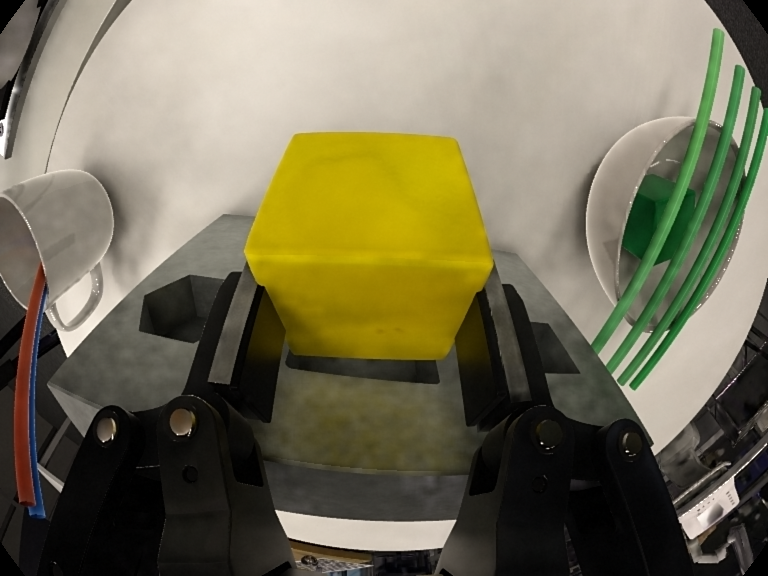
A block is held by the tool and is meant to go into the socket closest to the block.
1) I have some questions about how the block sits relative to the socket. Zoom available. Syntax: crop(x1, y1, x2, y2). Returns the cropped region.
crop(140, 110, 550, 520)
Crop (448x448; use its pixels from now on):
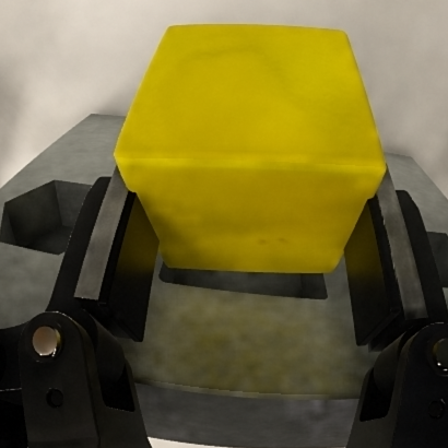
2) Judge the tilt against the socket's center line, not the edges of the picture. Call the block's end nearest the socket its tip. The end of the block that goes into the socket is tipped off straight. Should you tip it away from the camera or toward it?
toward
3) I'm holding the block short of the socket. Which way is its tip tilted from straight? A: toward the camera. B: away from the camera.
B
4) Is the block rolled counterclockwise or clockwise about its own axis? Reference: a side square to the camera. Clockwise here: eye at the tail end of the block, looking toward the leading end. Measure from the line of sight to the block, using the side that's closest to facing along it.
Clockwise
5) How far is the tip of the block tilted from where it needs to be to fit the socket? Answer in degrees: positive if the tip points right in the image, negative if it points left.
+5°
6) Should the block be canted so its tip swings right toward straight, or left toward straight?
Left
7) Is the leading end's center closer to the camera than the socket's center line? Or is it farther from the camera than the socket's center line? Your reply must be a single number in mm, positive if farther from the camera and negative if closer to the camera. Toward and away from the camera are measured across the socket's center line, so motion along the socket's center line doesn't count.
0.2
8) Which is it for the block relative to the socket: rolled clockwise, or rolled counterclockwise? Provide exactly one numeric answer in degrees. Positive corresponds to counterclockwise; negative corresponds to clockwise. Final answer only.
1
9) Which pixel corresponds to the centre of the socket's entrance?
(246, 239)
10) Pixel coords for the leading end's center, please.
(251, 202)
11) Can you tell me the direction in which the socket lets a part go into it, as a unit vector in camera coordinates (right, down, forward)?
[-0.16, 0.85, 0.50]
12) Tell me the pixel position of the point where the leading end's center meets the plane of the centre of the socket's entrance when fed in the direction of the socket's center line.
(245, 238)
